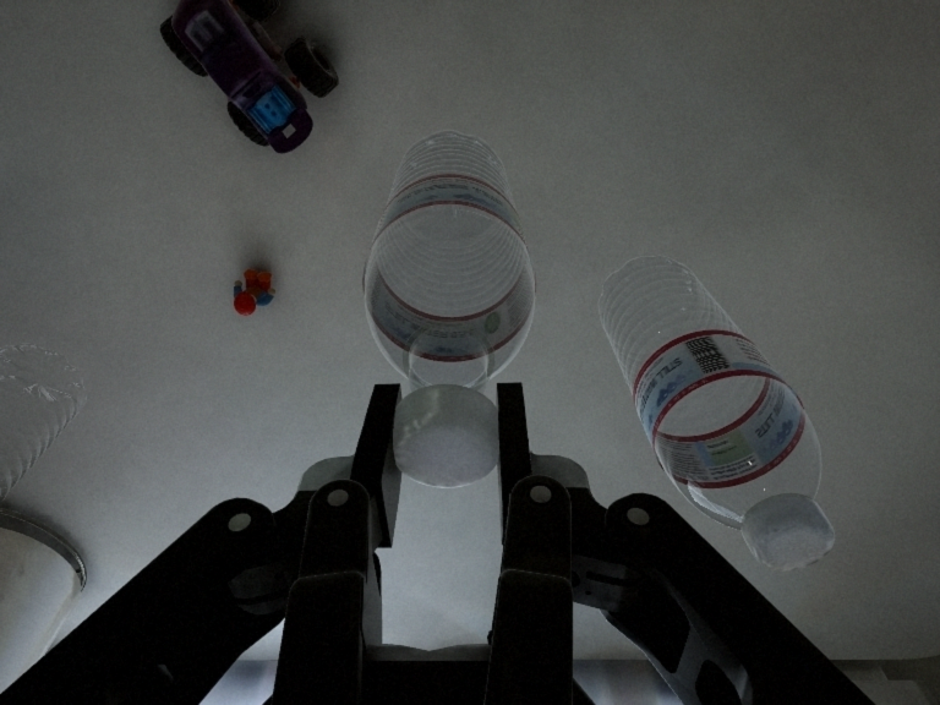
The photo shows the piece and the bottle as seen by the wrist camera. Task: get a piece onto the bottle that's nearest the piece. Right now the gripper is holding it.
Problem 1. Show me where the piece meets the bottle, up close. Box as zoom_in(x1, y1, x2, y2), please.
zoom_in(330, 260, 550, 480)
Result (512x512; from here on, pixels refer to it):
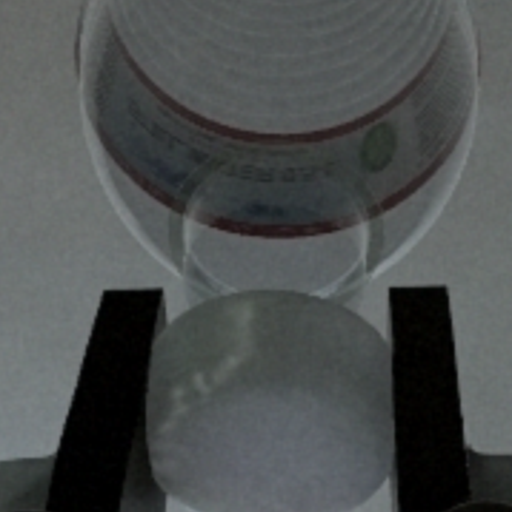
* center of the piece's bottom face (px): [272, 378]
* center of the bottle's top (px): [274, 281]
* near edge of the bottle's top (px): [277, 203]
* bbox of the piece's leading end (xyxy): [145, 286, 397, 460]
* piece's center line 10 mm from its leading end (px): [269, 446]
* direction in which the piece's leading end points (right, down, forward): [0.00, -0.64, 0.77]
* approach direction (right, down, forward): [-0.01, -0.53, 0.85]
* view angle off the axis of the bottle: 35°
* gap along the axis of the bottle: 15 mm
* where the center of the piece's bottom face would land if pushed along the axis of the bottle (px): [275, 299]
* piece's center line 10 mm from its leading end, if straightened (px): [269, 437]

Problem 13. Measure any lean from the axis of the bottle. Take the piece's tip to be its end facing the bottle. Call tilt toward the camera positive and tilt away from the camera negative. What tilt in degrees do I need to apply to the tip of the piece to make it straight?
-7°

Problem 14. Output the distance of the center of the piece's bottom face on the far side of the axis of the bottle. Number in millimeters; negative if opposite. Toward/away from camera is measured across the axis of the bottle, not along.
3

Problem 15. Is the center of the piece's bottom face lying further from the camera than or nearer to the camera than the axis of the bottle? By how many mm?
further, 3 mm
